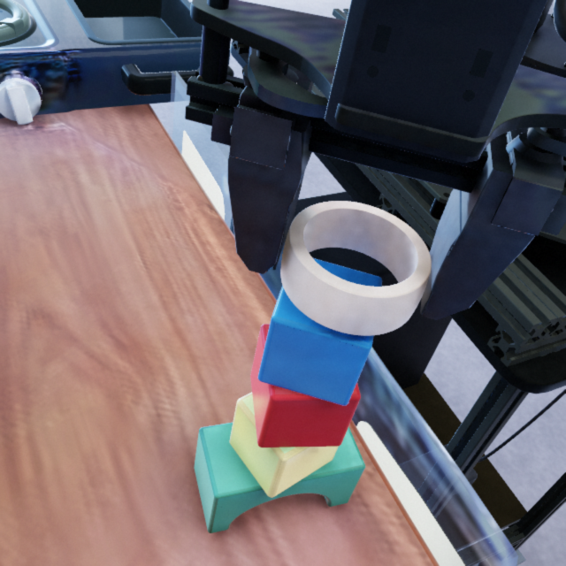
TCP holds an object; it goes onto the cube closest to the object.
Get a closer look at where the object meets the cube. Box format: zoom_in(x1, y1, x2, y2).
zoom_in(240, 210, 470, 440)
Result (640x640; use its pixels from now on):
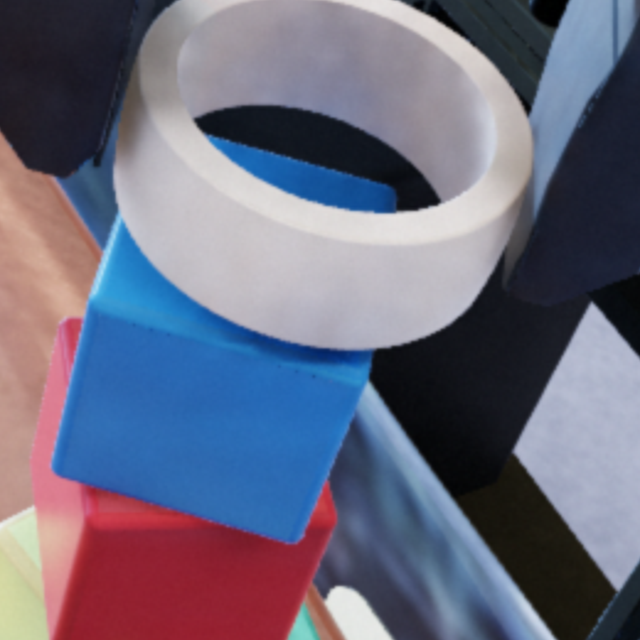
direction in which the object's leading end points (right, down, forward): [-0.16, 0.73, 0.66]
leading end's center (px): (301, 206)
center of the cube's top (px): (253, 238)
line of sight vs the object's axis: 50°
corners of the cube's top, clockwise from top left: (150, 113), (402, 183), (371, 381), (85, 300)

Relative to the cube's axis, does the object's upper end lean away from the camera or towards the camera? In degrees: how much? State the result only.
away, 1°
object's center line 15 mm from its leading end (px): (337, 96)
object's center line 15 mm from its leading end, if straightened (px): (338, 97)
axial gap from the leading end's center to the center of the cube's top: 2.7 mm

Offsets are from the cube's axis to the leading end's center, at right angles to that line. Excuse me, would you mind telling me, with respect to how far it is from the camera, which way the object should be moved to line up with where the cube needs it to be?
Nearer the camera

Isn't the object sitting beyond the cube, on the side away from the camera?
Yes
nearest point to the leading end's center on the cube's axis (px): (259, 219)
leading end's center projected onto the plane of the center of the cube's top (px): (295, 224)
